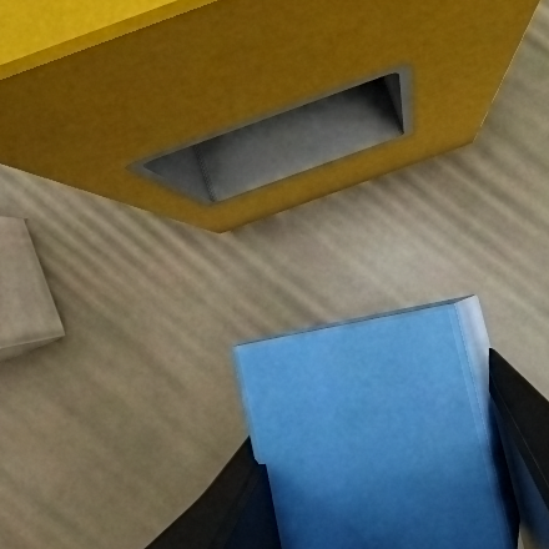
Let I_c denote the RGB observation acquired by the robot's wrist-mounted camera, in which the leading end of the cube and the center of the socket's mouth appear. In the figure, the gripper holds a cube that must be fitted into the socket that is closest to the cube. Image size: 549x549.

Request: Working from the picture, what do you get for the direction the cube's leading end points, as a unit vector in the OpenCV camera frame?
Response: [-0.20, -0.98, 0.10]
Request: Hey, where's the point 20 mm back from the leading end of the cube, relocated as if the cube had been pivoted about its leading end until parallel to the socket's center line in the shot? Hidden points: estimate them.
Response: (414, 452)
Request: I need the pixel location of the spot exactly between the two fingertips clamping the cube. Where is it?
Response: (402, 404)
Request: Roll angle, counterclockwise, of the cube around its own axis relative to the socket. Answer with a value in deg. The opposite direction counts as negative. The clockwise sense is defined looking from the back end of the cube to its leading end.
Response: 11
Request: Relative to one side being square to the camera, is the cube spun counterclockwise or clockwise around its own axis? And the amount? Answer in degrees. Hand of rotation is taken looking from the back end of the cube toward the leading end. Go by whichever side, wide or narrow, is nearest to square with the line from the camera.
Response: counterclockwise, 14 degrees
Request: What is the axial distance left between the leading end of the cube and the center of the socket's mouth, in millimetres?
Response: 27.9 mm
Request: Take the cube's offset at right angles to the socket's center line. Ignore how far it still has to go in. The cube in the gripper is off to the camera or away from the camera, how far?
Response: To the camera, 3.8 mm.
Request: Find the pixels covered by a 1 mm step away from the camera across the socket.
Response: 1.8
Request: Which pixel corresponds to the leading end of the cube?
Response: (366, 317)
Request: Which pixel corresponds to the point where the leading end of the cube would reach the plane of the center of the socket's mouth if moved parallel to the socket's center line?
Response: (303, 136)
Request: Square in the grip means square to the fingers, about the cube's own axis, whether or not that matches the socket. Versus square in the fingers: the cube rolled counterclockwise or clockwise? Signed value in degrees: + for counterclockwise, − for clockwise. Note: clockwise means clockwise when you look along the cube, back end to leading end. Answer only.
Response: 7
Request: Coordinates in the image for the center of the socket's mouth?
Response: (293, 147)
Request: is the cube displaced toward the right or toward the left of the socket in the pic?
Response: toward the right
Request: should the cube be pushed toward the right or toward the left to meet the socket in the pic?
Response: toward the left
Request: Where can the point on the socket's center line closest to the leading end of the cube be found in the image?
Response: (354, 321)
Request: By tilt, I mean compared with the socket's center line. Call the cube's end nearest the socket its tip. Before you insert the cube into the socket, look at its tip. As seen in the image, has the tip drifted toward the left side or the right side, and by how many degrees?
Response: The right side, 8 degrees
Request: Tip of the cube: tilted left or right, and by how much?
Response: Right by 8°
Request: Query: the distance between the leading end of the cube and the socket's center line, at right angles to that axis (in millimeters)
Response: 4.3 mm
